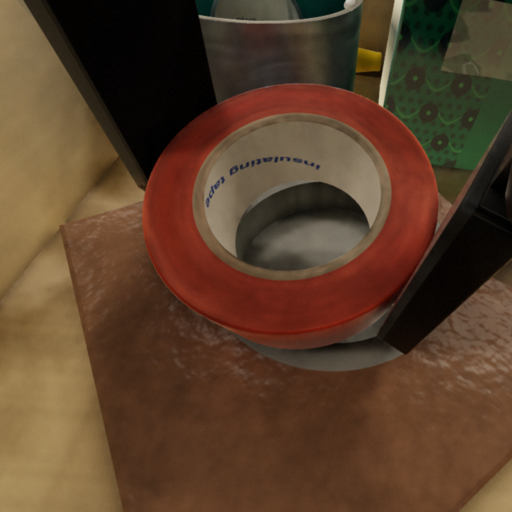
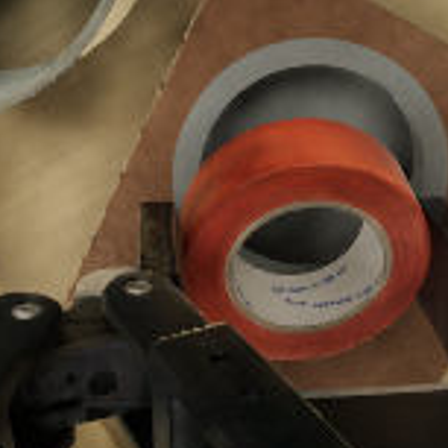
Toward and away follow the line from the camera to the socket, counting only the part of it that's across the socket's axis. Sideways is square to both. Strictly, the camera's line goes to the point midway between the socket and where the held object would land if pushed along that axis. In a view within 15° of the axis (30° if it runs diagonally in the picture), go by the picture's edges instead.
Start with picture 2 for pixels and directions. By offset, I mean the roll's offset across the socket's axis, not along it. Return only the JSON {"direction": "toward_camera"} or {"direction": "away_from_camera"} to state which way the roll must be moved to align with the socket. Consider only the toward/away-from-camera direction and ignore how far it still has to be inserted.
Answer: {"direction": "toward_camera"}
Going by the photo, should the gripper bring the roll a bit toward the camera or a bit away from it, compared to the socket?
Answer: A bit toward the camera, 5 mm.
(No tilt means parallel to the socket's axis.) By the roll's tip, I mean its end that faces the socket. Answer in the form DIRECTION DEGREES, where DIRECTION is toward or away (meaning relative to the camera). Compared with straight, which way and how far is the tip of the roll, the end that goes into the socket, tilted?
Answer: toward 14
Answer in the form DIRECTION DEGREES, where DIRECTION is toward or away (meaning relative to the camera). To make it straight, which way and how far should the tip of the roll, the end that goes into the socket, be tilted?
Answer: away 14
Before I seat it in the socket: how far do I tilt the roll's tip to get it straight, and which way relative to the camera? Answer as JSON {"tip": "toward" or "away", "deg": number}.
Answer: {"tip": "away", "deg": 14}
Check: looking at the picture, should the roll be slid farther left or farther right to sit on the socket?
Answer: Farther right
